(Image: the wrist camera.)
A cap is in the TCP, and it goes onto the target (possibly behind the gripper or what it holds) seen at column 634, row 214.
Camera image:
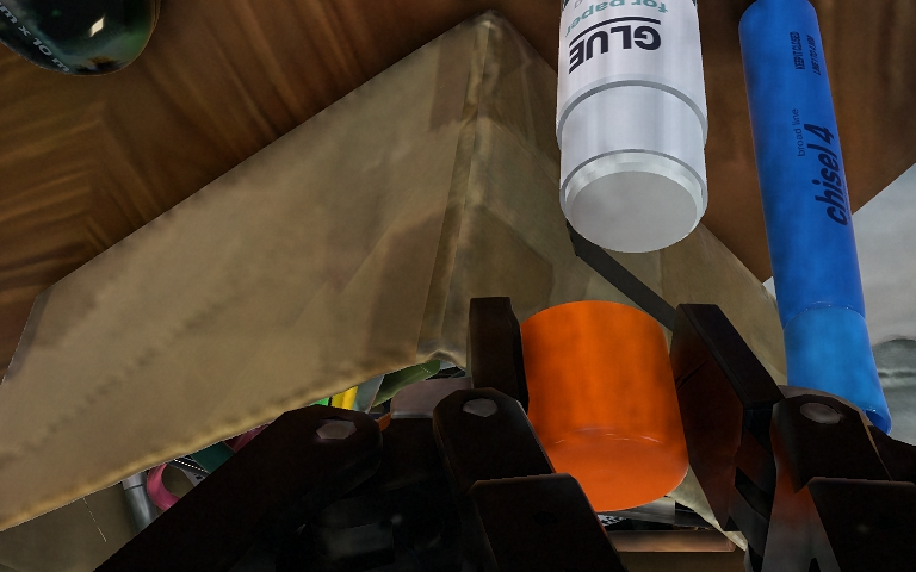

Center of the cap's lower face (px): (586, 347)
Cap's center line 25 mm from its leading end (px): (599, 476)
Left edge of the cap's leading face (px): (506, 352)
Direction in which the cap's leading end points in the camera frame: [0.00, -0.78, 0.63]
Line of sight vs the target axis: 48 degrees
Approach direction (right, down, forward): [0.10, -0.79, 0.60]
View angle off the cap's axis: 55 degrees

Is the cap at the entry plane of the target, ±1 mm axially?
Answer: No
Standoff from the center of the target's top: 0.0148 m
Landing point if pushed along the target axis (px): (587, 280)

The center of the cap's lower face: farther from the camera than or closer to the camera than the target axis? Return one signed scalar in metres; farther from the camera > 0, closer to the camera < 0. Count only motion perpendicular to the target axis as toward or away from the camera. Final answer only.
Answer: 0.0182

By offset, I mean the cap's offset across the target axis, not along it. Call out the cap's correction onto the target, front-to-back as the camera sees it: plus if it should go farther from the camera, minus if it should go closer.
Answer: -18.2 mm

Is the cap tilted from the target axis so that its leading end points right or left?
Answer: Left

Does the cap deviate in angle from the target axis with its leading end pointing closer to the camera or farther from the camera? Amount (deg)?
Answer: Farther, 1 degree
